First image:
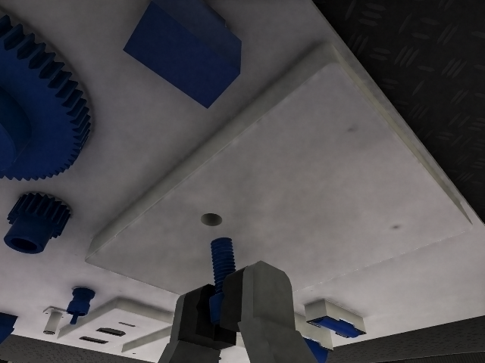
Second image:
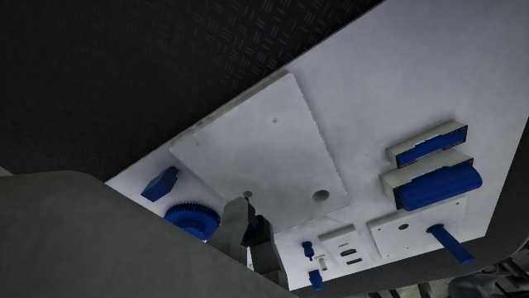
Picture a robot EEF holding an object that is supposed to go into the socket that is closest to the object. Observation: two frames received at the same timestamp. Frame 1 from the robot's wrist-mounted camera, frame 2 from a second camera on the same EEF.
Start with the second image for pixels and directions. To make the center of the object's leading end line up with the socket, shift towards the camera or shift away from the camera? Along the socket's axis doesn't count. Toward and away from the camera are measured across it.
away
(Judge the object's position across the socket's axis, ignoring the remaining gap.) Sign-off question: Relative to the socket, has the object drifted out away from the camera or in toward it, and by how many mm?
In toward the camera, 5.7 mm
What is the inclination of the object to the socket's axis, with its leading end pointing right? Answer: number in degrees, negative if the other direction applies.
-12
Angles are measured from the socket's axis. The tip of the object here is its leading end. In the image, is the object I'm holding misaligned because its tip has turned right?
No
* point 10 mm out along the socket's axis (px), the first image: (209, 240)
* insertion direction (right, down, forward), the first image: [0.02, -0.74, 0.67]
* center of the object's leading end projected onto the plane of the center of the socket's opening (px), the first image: (223, 214)
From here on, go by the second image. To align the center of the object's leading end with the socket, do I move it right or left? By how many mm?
right, 2.9 mm
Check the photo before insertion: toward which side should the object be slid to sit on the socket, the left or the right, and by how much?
The right, 2.9 mm
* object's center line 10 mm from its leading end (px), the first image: (224, 267)
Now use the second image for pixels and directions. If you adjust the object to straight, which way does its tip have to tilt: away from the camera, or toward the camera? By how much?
Toward the camera, 8 degrees
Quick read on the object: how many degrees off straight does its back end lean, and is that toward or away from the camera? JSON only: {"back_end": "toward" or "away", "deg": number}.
{"back_end": "toward", "deg": 8}
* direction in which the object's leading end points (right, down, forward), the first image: [-0.15, -0.84, 0.52]
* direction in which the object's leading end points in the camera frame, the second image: [-0.27, -0.42, 0.86]
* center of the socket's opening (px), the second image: (247, 194)
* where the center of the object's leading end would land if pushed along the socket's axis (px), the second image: (244, 190)
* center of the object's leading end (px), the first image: (221, 241)
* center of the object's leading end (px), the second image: (243, 200)
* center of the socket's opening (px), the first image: (211, 220)
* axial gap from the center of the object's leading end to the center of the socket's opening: 12.3 mm
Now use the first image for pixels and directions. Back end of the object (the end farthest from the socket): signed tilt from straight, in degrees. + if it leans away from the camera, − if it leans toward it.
10°
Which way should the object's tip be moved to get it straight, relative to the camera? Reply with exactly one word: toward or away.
away
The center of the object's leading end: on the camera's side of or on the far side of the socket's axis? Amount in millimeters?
camera's side, 4.4 mm
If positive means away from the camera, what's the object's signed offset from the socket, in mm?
-4.4 mm
